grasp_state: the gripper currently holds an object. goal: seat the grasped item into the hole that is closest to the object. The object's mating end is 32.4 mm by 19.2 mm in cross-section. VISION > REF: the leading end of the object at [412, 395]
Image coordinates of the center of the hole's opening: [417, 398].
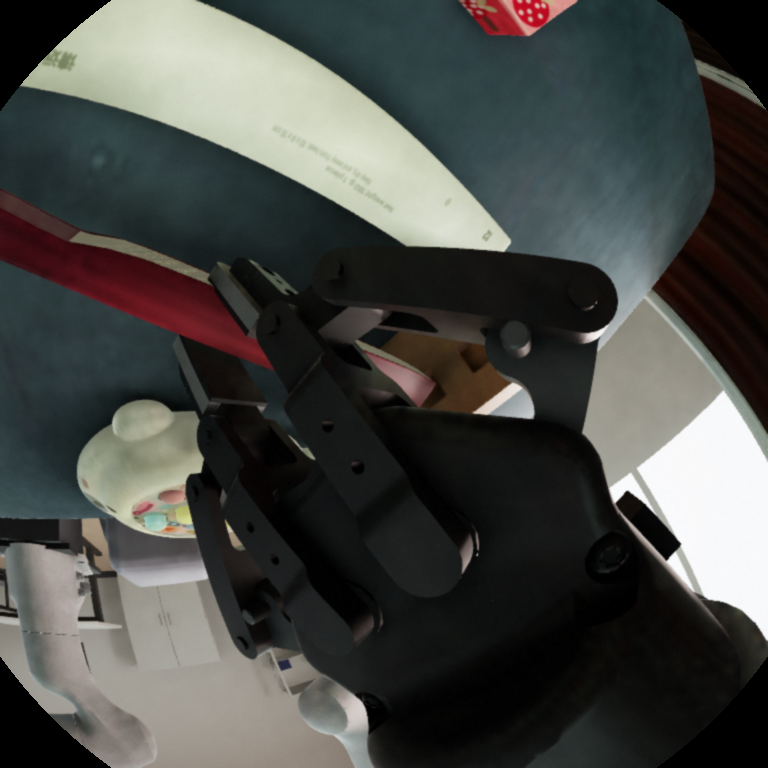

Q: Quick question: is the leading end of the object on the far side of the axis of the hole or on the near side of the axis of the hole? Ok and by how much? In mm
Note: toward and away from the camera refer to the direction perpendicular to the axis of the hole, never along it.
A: Near side, 3 mm
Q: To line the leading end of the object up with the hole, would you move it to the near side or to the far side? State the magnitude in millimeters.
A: Far side, 3 mm
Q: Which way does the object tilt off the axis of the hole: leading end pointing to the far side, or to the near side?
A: Far side
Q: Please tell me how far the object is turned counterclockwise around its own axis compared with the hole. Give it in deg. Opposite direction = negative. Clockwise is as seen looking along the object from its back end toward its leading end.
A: +17.7
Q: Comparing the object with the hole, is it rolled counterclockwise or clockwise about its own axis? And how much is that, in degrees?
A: Counterclockwise, 17.7 deg
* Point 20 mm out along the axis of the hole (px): [402, 391]
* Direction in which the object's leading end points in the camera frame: [0.55, 0.23, 0.80]
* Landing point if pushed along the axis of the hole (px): [420, 399]
